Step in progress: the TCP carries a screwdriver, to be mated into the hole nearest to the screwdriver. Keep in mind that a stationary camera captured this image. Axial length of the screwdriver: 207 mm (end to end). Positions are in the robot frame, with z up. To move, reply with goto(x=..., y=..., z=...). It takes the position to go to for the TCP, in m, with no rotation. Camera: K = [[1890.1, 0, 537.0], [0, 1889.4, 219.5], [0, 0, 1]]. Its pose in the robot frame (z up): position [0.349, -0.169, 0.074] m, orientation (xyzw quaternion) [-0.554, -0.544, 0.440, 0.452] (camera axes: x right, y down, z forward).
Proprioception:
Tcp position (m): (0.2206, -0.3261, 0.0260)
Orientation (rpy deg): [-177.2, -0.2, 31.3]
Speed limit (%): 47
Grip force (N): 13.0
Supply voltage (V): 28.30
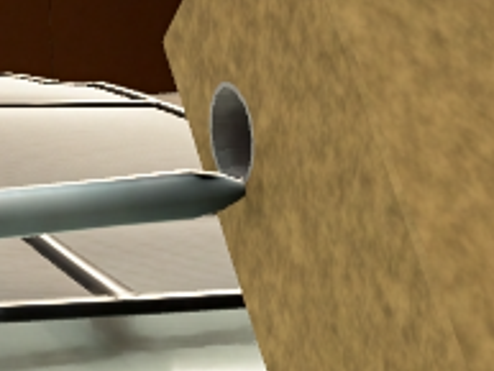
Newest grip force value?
13.0 N

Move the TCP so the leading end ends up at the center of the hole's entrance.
goto(x=0.2175, y=-0.3277, z=0.0315)

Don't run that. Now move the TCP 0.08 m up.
goto(x=0.2206, y=-0.3261, z=0.1060)
